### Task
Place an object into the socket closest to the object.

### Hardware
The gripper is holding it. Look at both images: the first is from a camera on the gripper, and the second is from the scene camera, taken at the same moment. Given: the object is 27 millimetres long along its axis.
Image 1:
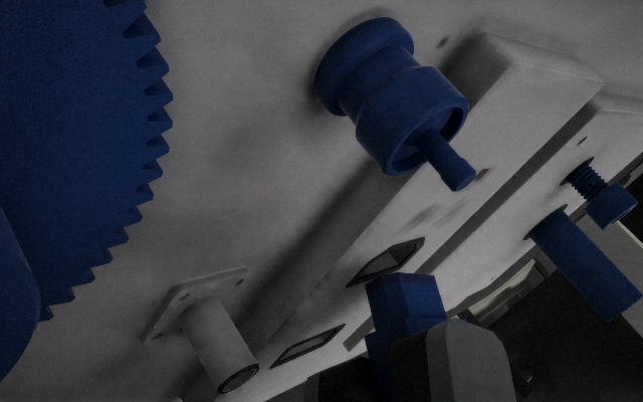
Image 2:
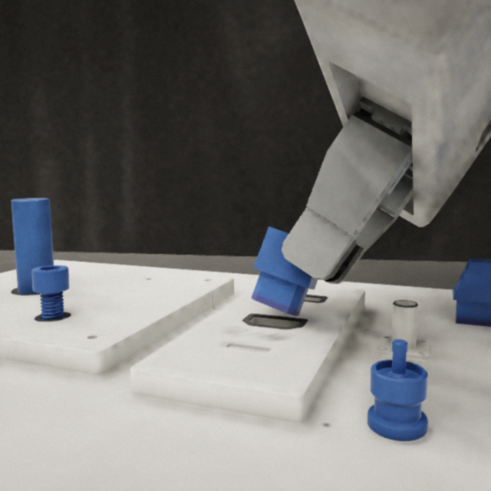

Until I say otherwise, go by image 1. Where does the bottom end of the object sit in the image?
x=403, y=280
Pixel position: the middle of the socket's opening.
x=390, y=260
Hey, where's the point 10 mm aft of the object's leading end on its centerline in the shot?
x=415, y=323
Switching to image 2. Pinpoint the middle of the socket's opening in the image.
x=273, y=321
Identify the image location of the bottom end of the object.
x=273, y=307
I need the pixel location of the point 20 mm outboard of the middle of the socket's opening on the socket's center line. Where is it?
x=274, y=267
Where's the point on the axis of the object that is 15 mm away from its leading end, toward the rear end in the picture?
x=287, y=268
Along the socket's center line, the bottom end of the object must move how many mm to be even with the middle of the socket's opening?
5.3 mm
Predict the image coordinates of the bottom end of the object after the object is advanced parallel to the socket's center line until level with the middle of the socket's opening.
x=273, y=321
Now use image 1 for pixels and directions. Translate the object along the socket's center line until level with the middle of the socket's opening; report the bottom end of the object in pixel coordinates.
x=389, y=261
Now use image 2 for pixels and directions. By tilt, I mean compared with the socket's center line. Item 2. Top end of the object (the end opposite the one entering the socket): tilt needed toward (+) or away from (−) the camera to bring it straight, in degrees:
11°
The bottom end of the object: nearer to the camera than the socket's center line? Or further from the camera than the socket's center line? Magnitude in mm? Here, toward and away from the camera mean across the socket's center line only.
further, 0.5 mm
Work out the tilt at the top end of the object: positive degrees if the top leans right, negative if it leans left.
+20°
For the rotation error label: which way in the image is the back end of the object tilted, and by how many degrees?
Right, 20°
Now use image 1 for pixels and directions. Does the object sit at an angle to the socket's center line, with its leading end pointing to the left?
no
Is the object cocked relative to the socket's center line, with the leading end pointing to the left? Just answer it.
no
